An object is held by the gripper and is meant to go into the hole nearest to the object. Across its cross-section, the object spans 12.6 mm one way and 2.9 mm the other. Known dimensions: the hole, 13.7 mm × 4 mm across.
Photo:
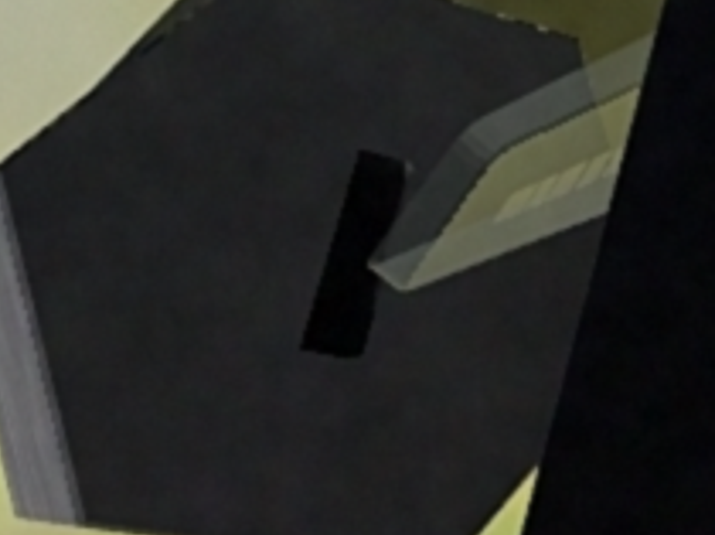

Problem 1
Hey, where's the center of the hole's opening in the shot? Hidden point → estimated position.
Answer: (360, 253)
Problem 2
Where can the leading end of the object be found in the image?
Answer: (431, 209)
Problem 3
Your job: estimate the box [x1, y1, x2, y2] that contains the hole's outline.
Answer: [299, 149, 417, 361]
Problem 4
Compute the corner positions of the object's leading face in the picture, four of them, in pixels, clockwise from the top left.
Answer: (465, 126), (496, 153), (393, 298), (359, 271)
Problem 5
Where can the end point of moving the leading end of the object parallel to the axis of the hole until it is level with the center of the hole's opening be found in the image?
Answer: (394, 225)
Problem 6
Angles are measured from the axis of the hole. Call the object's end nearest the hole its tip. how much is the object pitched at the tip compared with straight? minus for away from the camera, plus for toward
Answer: +14°
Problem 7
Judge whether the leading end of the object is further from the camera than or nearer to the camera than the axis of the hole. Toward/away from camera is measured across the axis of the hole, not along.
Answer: further
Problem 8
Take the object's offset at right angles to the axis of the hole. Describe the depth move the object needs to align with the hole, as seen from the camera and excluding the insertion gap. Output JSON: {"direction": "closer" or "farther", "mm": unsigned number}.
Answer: {"direction": "closer", "mm": 3}
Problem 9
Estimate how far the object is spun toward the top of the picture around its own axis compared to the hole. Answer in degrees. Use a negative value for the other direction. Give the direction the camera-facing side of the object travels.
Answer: 23
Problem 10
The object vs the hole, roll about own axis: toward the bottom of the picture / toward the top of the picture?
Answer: up
